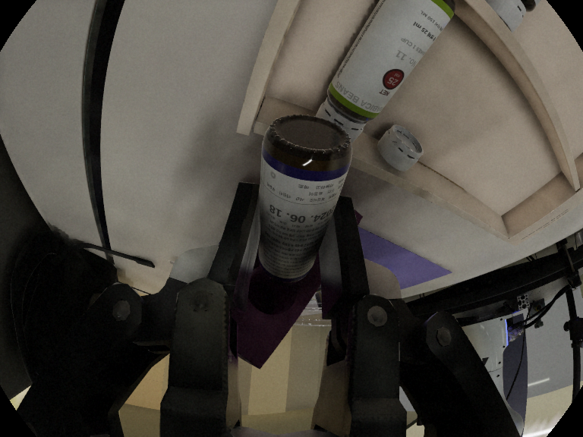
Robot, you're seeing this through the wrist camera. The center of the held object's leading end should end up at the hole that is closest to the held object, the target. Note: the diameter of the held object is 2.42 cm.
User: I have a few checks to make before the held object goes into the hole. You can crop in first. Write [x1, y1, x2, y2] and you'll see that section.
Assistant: [240, 110, 520, 390]
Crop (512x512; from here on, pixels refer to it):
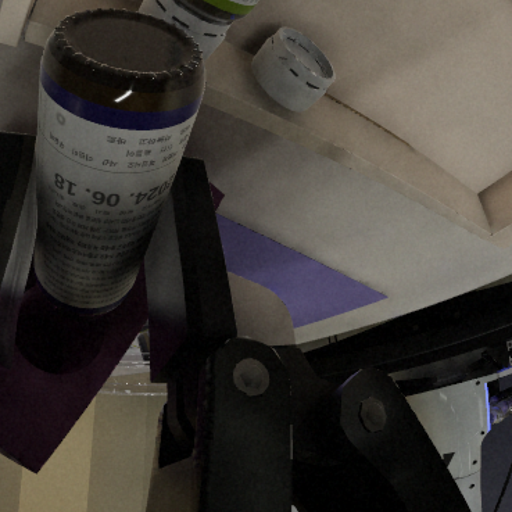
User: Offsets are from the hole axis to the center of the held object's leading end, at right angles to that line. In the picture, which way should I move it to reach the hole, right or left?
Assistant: left
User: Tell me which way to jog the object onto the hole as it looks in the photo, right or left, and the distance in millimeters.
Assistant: Left, 4 millimeters
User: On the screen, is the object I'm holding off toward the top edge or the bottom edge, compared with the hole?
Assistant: top
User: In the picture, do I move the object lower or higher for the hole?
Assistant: Move it lower in the picture.
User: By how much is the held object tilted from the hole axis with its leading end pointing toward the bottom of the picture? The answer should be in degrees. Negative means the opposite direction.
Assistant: 11
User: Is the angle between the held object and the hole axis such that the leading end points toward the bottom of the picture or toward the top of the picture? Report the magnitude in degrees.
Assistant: 11° down
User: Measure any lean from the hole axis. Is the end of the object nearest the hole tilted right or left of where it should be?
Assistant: right
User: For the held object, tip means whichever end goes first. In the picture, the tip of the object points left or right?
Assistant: right
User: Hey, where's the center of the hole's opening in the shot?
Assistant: [59, 326]
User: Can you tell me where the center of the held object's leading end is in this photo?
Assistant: [80, 290]
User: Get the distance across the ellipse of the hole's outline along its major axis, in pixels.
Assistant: 96
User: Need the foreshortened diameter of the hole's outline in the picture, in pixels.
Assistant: 89
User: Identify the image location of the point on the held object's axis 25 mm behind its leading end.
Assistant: [91, 233]
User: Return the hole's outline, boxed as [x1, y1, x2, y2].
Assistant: [11, 281, 104, 373]
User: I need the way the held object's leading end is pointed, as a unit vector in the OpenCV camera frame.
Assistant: [-0.12, 0.66, 0.75]
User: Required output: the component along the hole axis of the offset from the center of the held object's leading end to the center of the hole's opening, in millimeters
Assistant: 5
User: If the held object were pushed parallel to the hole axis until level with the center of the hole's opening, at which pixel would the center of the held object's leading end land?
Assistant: [75, 294]
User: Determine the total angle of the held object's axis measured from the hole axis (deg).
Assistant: 17
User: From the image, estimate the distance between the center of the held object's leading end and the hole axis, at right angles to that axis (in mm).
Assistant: 10
